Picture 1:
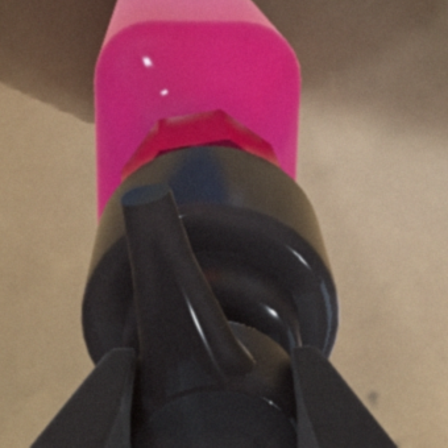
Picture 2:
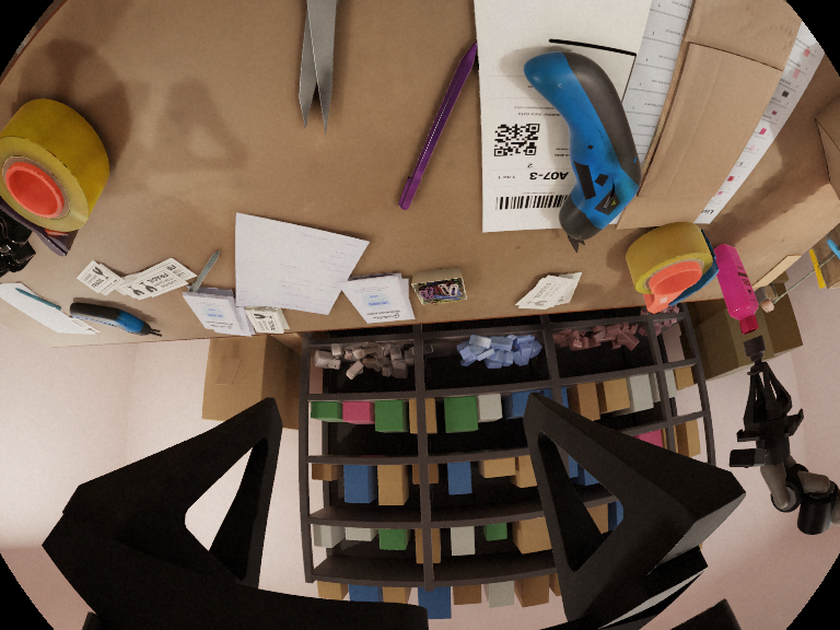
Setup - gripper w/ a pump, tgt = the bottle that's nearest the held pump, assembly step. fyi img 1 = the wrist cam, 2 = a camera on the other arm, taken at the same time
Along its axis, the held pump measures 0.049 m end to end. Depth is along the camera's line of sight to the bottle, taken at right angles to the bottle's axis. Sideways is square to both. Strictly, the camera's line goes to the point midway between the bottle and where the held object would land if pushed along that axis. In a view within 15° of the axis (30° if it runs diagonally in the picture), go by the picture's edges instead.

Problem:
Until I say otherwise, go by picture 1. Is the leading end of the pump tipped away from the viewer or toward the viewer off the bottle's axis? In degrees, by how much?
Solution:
toward, 4°
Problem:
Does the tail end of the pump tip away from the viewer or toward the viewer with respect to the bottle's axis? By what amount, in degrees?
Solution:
away, 4°
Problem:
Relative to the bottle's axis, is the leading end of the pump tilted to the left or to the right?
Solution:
right
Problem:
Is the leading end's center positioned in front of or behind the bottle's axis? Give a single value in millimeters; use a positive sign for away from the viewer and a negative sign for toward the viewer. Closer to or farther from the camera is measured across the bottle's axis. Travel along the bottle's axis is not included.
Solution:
0.3
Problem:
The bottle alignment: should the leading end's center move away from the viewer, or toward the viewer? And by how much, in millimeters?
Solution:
toward, 0.3 mm
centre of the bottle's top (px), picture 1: (208, 222)
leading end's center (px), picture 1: (208, 251)
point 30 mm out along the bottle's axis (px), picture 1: (220, 301)
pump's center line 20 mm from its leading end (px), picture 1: (210, 319)
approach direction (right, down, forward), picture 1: [-0.07, -0.32, 0.94]
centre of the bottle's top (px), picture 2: (750, 331)
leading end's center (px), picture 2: (752, 338)
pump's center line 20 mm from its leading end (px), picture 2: (755, 352)
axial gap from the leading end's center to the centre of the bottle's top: 11.3 mm
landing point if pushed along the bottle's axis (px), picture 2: (750, 331)
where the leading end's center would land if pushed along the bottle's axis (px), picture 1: (204, 225)
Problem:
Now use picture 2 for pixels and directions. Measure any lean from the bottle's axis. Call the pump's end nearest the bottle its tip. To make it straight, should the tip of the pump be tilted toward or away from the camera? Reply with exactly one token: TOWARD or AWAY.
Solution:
AWAY
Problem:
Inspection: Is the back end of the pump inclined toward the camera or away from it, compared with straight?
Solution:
The back end is inclined 5° away from the camera.
